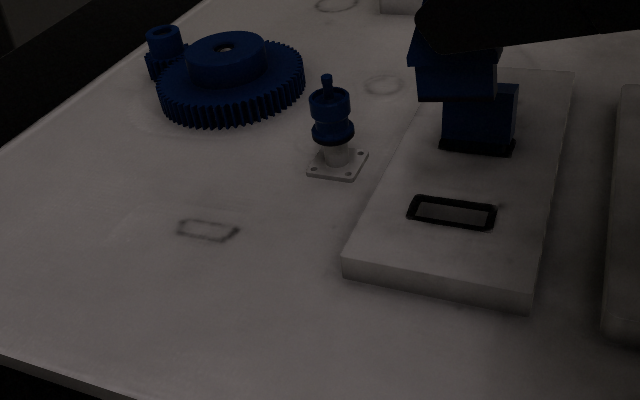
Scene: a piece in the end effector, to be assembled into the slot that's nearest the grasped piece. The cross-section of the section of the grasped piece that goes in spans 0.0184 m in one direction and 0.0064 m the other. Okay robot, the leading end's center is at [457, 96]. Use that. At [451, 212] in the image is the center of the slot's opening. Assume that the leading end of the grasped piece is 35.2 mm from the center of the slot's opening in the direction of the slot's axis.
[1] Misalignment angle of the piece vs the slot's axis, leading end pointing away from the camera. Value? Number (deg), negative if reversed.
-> -6
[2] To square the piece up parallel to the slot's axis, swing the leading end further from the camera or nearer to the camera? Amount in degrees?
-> further, 6°
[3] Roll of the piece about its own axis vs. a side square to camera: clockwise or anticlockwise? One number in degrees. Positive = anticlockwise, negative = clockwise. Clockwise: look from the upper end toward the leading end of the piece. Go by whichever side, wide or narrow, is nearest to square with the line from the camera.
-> -12
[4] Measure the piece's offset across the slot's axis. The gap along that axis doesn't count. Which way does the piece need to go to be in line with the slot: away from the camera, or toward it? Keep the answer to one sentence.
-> It needs to go toward the camera.
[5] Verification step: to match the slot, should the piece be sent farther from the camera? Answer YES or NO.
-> NO
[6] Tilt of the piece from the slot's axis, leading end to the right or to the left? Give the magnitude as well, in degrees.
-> right, 5°
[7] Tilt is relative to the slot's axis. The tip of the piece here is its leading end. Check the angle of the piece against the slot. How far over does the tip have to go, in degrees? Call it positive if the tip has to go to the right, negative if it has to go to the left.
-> -5°
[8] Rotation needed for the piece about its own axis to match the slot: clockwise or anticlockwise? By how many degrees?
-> clockwise, 2°
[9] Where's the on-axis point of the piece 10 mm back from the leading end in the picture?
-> [455, 57]
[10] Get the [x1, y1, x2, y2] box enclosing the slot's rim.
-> [413, 199, 489, 227]
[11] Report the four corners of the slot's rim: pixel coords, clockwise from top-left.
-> [420, 199], [489, 209], [484, 227], [413, 215]
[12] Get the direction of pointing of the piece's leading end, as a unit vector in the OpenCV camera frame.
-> [0.18, 0.84, 0.51]
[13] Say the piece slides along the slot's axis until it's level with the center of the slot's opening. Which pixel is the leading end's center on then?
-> [454, 207]
